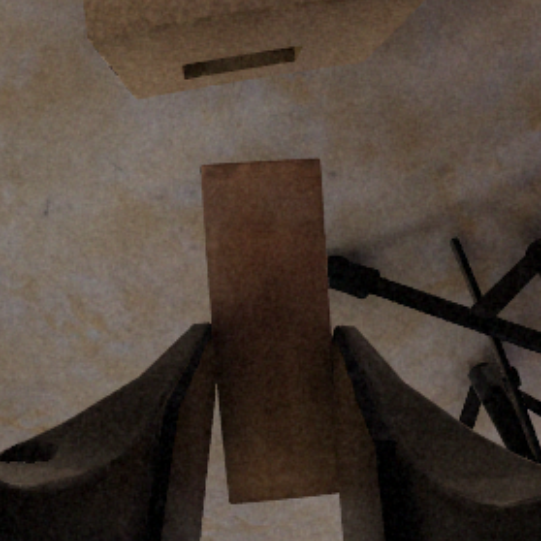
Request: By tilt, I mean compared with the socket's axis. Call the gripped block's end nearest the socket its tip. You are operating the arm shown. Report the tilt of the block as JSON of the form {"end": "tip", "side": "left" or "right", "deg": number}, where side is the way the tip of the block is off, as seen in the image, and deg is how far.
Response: {"end": "tip", "side": "right", "deg": 6.7}
